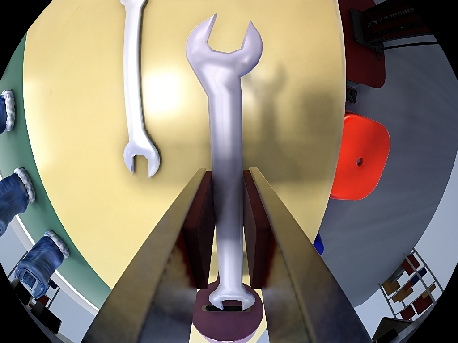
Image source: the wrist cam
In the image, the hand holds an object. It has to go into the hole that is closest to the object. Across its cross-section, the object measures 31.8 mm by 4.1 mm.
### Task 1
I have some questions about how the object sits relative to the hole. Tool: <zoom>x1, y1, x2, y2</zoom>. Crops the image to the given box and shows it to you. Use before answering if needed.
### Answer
<zoom>160, 160, 340, 340</zoom>
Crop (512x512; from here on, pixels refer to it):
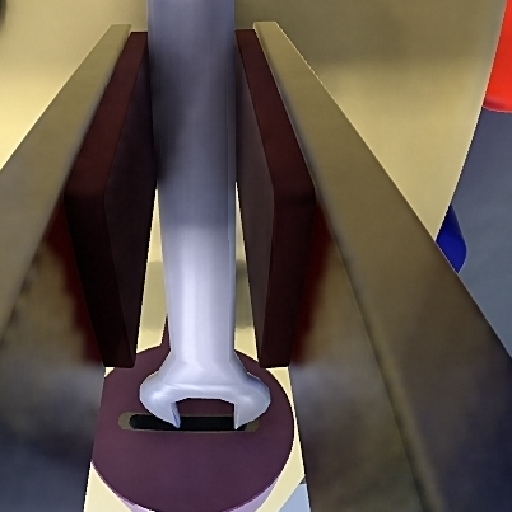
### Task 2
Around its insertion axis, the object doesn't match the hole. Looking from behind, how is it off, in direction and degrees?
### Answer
Clockwise by 3°
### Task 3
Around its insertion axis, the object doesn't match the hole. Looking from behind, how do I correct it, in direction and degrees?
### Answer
Counter-clockwise by 3°
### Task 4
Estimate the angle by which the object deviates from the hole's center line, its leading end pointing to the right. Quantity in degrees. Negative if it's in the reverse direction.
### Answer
-1
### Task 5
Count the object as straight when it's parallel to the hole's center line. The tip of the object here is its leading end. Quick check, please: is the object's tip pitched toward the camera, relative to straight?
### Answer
Yes
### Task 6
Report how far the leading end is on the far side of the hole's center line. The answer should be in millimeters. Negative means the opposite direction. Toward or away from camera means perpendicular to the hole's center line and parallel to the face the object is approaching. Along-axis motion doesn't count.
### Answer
-2
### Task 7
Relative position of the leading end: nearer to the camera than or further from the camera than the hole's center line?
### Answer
nearer
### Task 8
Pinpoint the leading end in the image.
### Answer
(206, 425)
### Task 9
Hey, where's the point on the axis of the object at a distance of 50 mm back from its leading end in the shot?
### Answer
(203, 321)
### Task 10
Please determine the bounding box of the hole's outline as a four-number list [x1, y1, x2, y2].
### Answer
[128, 414, 248, 431]
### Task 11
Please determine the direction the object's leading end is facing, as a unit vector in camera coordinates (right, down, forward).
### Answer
[0.03, 0.95, 0.31]
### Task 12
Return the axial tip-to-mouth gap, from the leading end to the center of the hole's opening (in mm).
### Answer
3 mm
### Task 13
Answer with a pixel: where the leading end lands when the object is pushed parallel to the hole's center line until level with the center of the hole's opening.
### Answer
(206, 428)
